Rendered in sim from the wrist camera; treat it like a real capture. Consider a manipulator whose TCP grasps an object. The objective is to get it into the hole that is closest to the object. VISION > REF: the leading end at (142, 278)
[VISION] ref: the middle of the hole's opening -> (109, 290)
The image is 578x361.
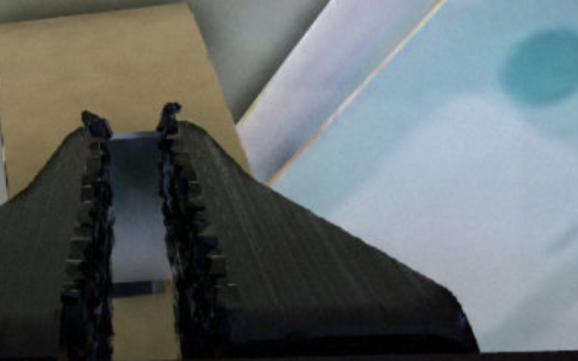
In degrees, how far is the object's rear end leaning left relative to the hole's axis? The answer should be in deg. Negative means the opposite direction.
0
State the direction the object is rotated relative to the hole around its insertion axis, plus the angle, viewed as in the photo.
clockwise, 4°
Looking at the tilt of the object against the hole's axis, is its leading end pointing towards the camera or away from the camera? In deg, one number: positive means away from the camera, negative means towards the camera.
7
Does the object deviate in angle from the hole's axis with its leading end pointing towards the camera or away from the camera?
Away
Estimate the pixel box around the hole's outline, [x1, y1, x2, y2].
[62, 277, 155, 303]
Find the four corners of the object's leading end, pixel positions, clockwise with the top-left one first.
(102, 277), (180, 272), (181, 279), (103, 284)
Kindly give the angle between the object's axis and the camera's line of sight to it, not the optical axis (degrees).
41°
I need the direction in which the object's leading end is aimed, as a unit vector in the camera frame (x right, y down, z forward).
[0.10, 0.76, 0.64]
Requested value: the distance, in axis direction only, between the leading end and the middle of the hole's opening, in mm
2.4 mm
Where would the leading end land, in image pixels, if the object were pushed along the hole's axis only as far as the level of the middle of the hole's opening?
(142, 289)
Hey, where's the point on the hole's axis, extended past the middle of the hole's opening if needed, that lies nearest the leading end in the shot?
(108, 279)
